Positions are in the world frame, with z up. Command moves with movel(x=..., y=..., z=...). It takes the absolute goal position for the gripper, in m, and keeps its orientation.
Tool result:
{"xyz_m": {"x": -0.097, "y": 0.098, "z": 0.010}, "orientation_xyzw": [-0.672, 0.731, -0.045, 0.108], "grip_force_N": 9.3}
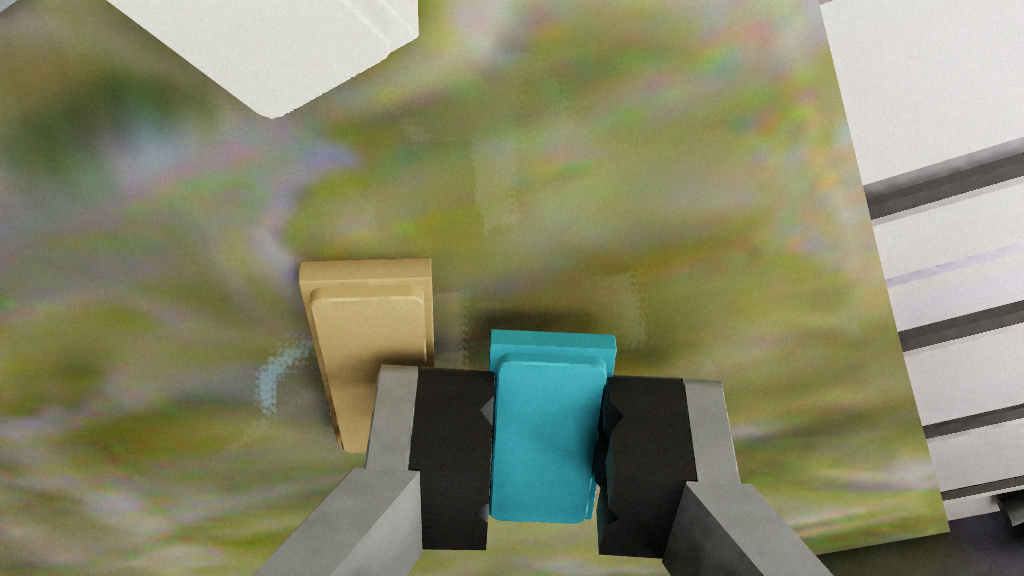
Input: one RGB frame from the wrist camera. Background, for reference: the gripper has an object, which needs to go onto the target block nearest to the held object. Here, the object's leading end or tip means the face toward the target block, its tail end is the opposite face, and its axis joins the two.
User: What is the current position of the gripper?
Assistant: {"x": -0.097, "y": 0.098, "z": 0.010}
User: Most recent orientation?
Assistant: [-0.672, 0.731, -0.045, 0.108]
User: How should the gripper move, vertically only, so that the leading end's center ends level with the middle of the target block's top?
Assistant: movel(x=-0.097, y=0.098, z=0.003)
